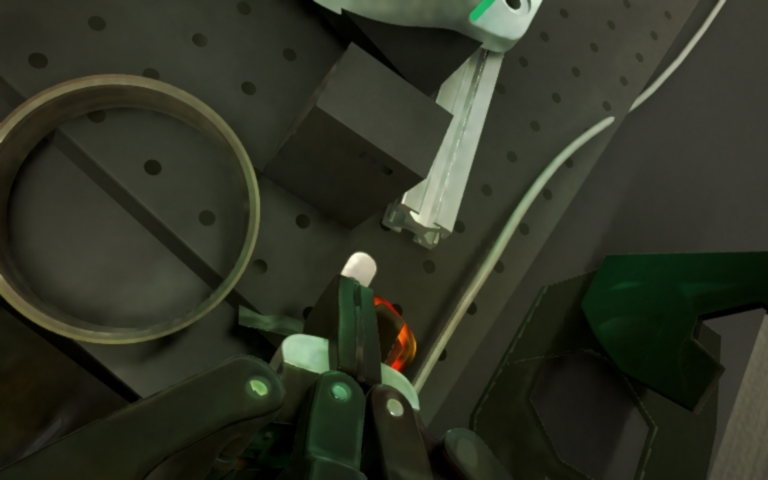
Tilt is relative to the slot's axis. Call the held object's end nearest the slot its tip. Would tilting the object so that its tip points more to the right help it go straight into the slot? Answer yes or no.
no
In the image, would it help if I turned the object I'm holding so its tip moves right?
No
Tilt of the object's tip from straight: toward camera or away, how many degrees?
Toward, 9°
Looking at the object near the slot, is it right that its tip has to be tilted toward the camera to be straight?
No
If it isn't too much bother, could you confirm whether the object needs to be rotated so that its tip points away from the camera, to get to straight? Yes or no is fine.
Yes
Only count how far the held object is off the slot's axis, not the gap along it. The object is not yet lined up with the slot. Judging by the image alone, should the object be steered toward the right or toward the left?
Toward the left
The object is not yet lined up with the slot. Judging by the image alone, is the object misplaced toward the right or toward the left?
Toward the right
